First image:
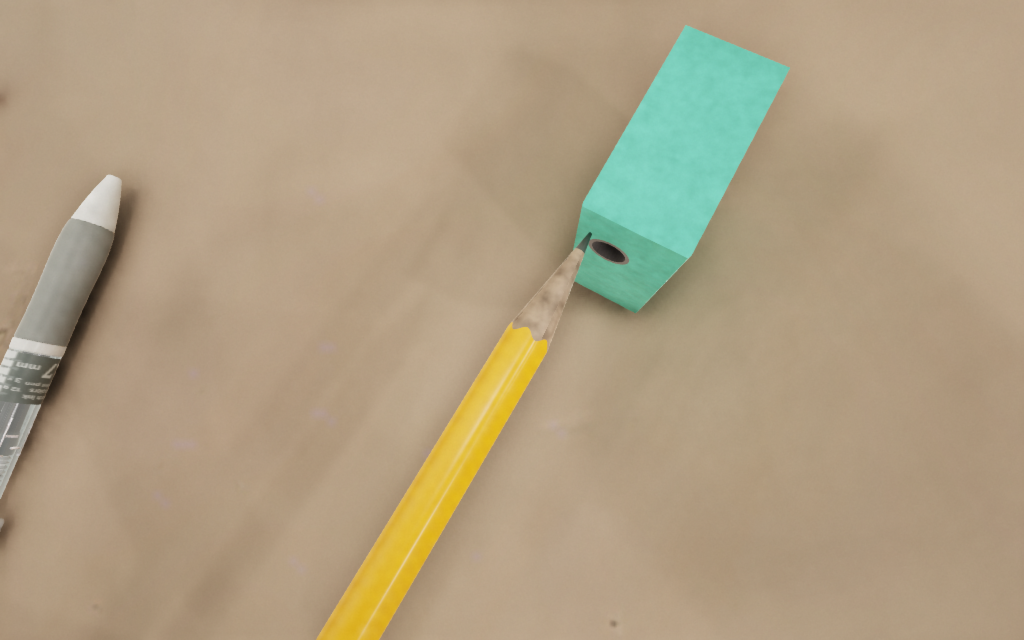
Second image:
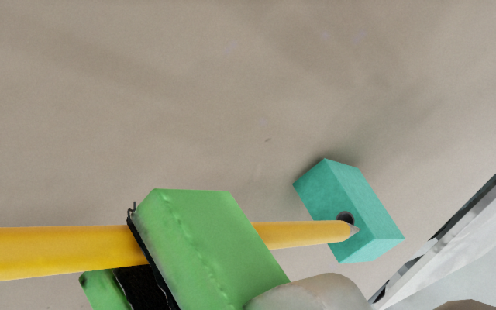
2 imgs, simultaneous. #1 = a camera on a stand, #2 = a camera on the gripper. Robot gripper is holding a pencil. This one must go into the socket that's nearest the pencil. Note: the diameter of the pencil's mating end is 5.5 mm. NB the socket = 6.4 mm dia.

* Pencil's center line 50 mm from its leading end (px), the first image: [420, 517]
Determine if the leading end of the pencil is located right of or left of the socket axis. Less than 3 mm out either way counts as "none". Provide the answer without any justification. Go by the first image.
Left
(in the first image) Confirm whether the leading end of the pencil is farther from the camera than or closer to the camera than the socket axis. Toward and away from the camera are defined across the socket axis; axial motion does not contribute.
Closer
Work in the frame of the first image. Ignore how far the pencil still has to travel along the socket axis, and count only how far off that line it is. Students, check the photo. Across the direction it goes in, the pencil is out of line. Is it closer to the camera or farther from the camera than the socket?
Closer
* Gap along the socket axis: 0.8 mm
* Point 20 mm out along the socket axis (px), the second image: [321, 219]
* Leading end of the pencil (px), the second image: [360, 229]
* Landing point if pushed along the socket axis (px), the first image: [593, 228]
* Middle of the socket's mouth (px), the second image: [344, 221]
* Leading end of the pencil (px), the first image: [590, 232]
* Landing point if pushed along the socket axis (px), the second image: [361, 229]
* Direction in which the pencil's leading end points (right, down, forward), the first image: [0.51, -0.84, 0.20]
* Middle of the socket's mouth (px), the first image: [608, 252]
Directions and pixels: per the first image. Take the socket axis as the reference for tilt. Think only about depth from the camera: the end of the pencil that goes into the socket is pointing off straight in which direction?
Away from the camera
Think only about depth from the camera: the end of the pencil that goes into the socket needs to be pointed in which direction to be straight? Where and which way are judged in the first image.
Toward the camera
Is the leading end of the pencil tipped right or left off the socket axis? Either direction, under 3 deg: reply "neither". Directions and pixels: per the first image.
neither
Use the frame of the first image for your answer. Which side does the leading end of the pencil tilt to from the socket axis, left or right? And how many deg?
Right, 1 deg
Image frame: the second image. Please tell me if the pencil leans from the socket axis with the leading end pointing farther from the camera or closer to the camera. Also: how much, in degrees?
Farther, 3 deg
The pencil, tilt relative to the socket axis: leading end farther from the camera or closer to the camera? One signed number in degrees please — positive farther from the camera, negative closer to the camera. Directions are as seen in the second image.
3
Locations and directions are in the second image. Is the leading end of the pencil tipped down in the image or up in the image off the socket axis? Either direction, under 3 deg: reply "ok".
ok
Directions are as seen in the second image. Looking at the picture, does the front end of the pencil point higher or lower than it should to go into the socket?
higher
